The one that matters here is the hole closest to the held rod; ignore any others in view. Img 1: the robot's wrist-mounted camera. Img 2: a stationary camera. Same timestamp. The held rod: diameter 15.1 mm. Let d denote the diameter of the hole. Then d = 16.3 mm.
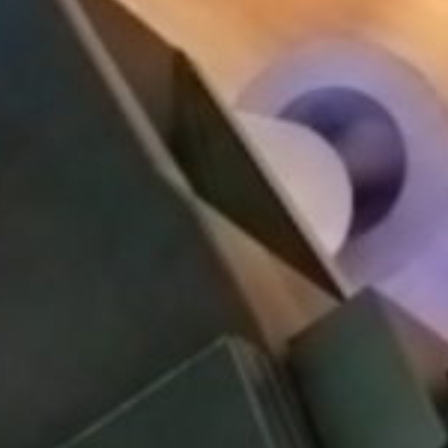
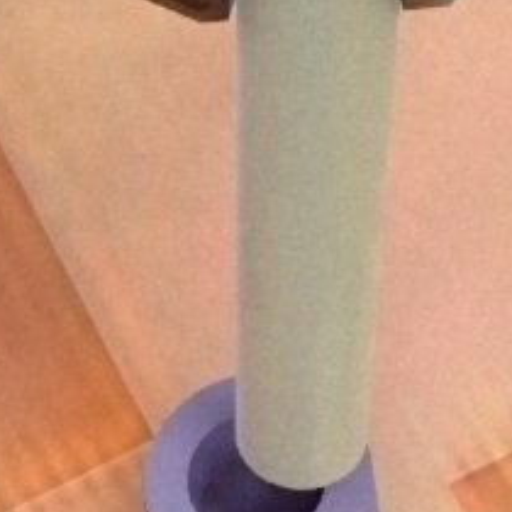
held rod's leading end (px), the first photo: [283, 198]
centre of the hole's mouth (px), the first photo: [331, 161]
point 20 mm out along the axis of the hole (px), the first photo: [277, 99]
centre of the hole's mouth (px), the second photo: [256, 477]
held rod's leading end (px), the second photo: [301, 436]
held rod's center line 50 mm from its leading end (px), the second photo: [312, 141]
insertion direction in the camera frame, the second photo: [0.15, 0.43, 0.89]
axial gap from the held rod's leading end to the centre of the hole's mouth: 4.3 mm
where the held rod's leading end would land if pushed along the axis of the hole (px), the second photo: [304, 451]
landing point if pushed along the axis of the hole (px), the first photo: [294, 210]
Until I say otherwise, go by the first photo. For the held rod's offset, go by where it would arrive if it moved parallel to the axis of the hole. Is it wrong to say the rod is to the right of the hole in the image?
Yes
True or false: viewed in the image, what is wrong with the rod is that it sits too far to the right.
False
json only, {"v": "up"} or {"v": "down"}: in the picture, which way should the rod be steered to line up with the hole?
{"v": "up"}
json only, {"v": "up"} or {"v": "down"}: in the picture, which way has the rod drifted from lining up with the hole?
{"v": "down"}
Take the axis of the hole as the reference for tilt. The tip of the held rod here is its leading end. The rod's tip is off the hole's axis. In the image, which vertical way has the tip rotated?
Up
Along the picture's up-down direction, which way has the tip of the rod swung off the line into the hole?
Upward
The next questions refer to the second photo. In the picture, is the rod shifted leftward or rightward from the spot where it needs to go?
It's shifted rightward.
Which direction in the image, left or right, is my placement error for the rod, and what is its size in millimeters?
Right, 6.2 mm
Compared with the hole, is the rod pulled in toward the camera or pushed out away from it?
Pushed out
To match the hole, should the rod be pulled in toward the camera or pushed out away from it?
Pulled in
